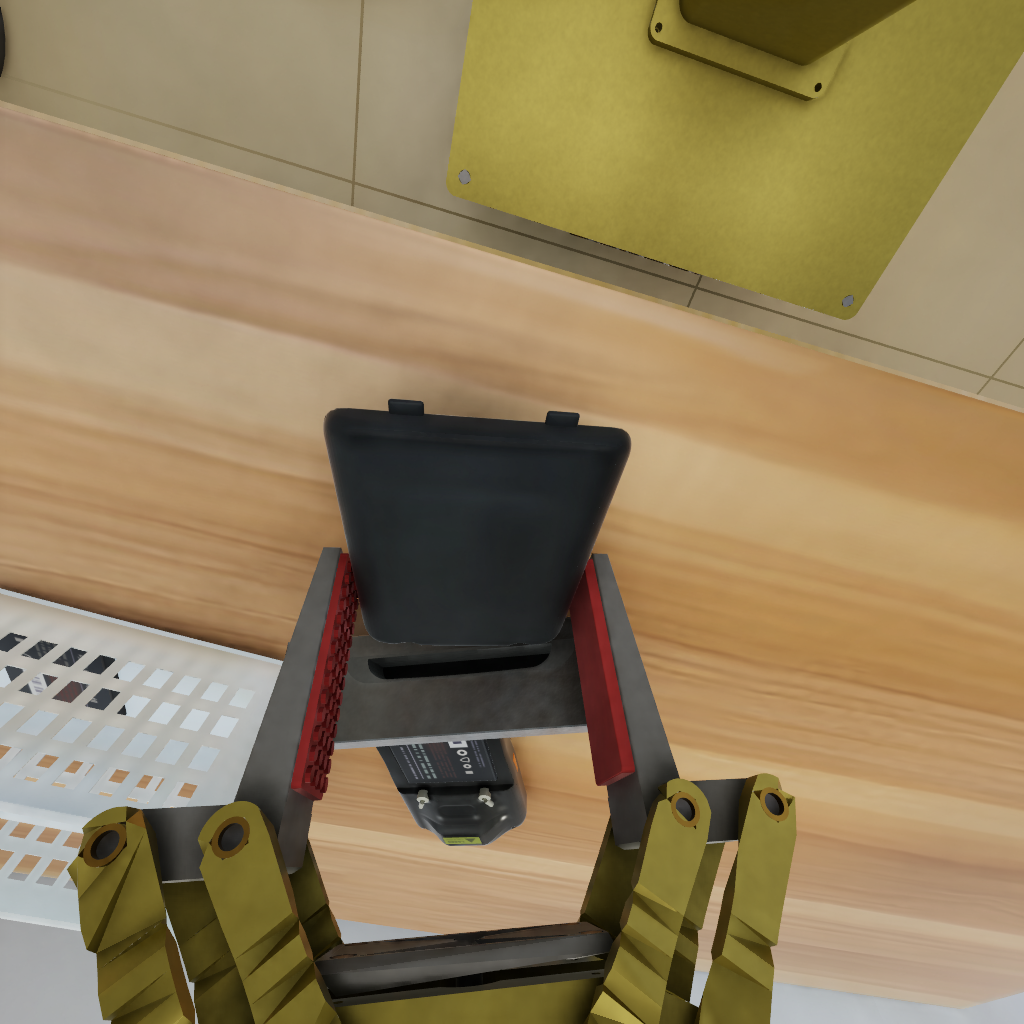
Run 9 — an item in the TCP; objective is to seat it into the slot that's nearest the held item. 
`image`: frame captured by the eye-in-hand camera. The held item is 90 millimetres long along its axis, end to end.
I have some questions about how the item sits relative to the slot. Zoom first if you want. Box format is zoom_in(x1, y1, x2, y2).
zoom_in(80, 300, 670, 890)
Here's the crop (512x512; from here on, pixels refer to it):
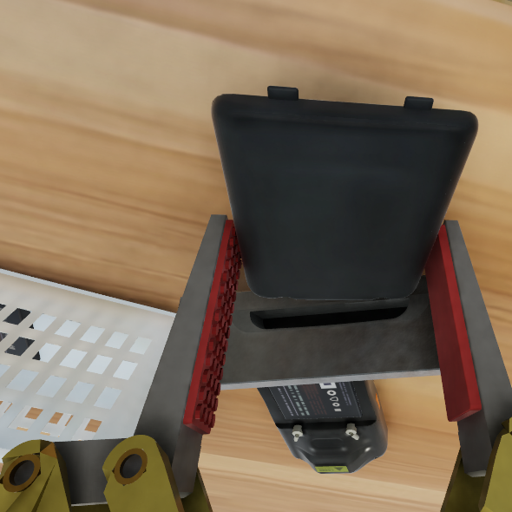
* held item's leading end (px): (333, 294)
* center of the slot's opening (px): (328, 314)
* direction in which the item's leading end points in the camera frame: [-0.12, 0.70, 0.71]
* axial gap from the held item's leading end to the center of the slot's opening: 9.6 mm
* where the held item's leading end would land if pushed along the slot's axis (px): (338, 300)
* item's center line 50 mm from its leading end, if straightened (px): (294, 247)
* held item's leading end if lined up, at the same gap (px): (322, 309)
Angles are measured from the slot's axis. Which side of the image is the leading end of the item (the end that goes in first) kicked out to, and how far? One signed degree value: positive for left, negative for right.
14.5°
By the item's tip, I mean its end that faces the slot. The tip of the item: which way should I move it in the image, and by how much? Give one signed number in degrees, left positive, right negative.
-14.5°
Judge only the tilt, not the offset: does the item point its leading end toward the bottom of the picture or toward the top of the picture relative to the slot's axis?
down
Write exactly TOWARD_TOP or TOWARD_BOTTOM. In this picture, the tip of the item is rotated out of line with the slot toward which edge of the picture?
TOWARD_BOTTOM
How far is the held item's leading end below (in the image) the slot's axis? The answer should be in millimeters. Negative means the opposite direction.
-5.6
